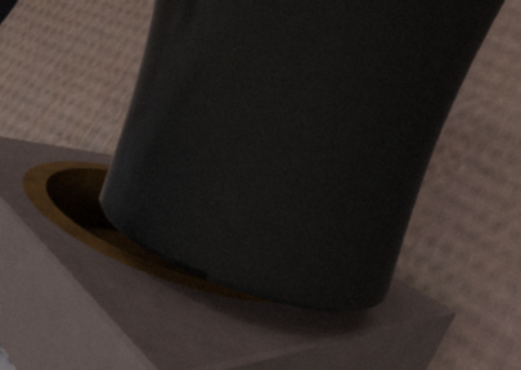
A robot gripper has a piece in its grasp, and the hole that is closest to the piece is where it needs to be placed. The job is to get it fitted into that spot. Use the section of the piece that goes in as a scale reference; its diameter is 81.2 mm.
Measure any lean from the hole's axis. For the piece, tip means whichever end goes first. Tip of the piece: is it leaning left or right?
Right.
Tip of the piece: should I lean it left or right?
Left.
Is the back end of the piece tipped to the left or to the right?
left
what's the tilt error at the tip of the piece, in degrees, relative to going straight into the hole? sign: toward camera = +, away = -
+2°
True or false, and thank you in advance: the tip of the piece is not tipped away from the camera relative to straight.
True
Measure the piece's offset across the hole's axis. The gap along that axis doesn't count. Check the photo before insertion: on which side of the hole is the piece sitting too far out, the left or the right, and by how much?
The right, 19.1 mm
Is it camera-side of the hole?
Yes.
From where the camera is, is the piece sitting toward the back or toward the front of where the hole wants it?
front
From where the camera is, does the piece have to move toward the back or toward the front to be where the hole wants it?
back
